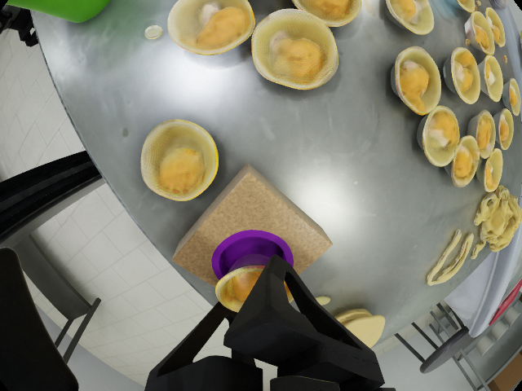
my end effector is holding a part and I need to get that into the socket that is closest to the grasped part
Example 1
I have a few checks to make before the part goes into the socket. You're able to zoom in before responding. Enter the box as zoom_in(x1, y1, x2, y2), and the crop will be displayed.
zoom_in(190, 200, 300, 310)
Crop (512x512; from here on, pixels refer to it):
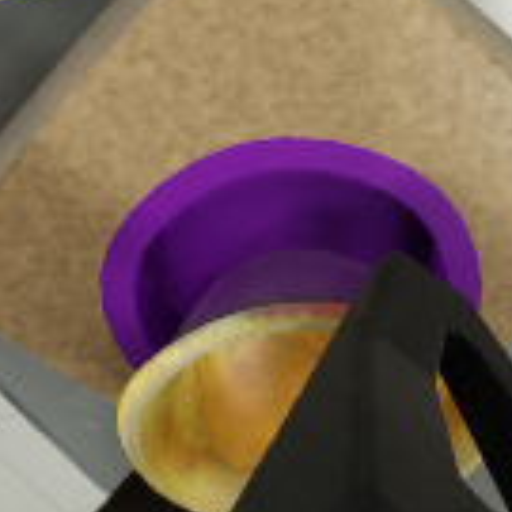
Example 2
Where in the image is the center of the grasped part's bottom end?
(299, 321)
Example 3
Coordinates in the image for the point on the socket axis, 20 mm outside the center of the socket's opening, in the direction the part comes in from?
(301, 391)
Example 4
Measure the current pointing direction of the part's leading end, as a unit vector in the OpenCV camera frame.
[-0.09, -0.43, 0.90]
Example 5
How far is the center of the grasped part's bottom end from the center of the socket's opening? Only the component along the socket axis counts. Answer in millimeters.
3 mm
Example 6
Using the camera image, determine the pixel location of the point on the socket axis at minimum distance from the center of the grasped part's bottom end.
(294, 315)
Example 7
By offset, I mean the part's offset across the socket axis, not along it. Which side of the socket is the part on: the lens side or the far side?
the far side
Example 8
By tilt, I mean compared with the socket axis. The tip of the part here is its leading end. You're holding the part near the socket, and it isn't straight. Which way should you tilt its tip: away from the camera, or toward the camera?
away
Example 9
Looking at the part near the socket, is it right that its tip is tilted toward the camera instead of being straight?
Yes
